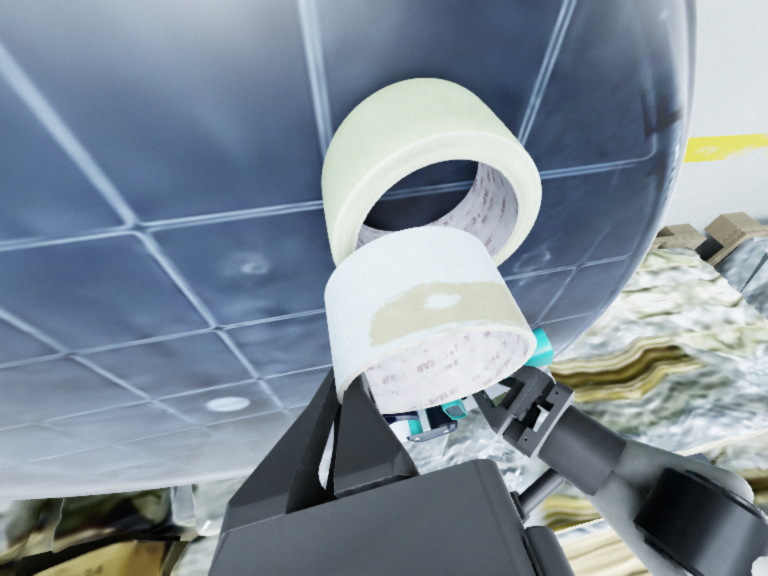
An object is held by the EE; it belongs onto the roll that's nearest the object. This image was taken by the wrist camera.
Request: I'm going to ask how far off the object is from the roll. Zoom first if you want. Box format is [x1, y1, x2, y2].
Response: [220, 70, 670, 520]
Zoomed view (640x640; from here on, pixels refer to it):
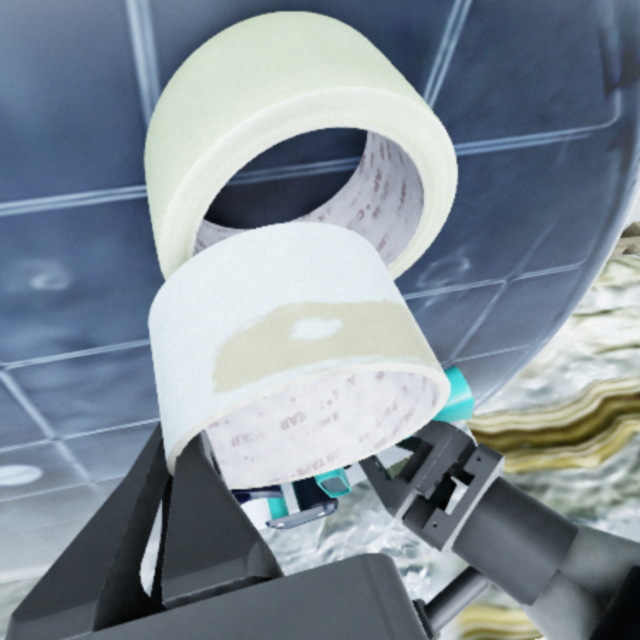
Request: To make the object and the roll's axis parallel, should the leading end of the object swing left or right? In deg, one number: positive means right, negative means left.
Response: 0
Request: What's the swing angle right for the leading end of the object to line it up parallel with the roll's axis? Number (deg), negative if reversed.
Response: 0
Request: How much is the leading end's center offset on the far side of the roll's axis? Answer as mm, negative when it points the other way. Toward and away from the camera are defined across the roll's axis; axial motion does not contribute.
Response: 22.1
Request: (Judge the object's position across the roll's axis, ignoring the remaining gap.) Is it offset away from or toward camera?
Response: Away
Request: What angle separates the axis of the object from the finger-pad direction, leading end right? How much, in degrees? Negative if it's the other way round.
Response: 1
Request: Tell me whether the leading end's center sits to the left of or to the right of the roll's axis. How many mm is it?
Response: left, 21.7 mm
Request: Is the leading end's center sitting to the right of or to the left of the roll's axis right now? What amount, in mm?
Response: left, 21.7 mm
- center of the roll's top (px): (309, 239)
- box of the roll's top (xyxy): [160, 89, 458, 328]
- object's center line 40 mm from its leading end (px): (300, 412)
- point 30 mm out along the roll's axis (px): (342, 312)
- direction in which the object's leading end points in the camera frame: [-0.21, -0.79, 0.58]
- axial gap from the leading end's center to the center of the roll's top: 5.1 mm
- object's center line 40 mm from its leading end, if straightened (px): (300, 412)
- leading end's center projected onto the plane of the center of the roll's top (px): (264, 300)
